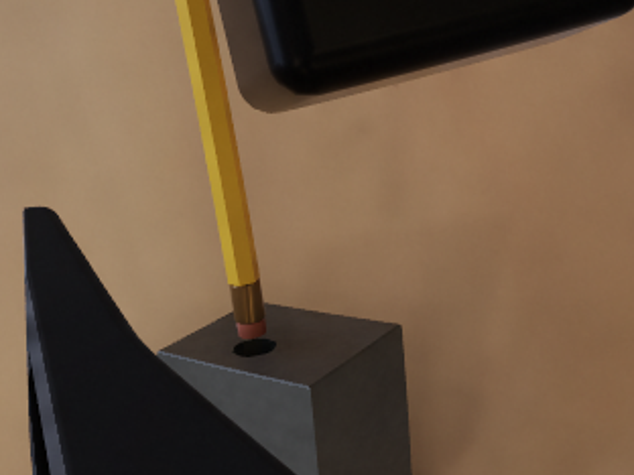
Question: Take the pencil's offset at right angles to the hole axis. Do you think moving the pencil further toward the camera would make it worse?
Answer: No
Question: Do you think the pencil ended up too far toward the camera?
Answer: No
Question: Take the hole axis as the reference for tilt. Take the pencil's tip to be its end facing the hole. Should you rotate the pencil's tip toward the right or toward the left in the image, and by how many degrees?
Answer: Toward the left, 2.0°
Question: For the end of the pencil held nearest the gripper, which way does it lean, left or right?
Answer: left
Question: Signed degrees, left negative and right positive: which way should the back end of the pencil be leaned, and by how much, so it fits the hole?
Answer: +2.0°
